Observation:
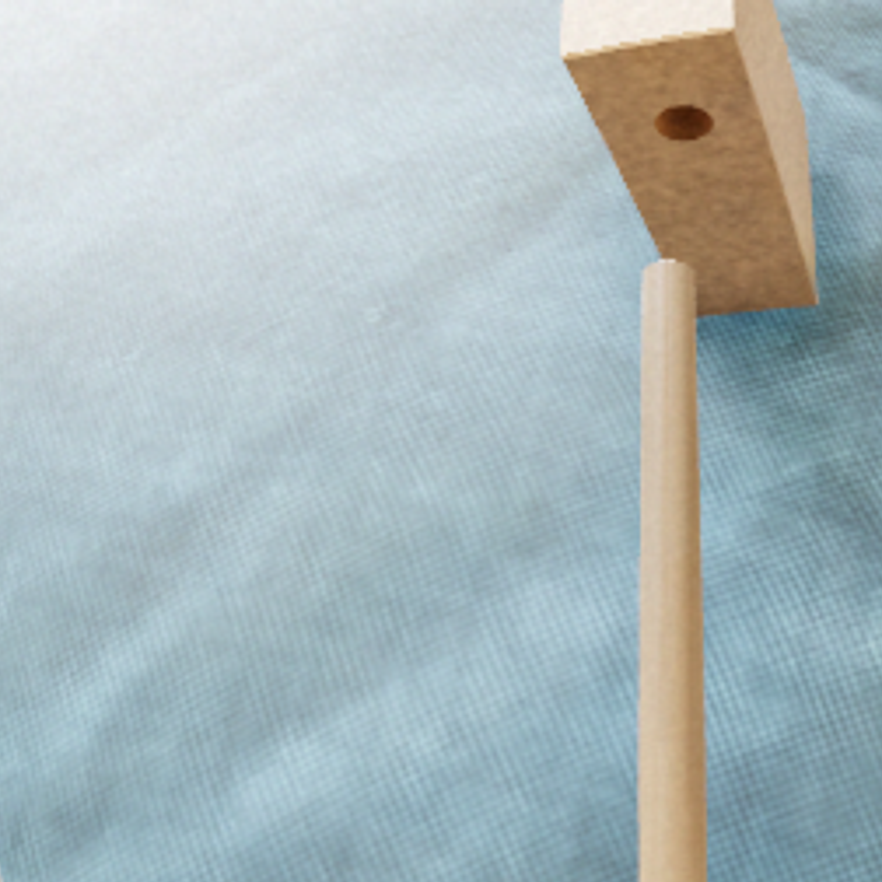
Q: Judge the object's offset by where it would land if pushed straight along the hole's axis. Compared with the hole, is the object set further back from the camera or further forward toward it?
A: Further forward
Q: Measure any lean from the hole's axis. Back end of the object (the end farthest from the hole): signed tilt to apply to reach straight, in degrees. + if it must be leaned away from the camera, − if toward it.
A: -7°
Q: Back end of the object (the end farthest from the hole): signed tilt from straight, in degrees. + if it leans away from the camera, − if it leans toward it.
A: 7°
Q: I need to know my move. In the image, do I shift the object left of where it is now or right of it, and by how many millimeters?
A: Right of it, 1.7 mm
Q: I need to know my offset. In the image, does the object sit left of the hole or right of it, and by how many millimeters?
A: Left of it, 1.7 mm
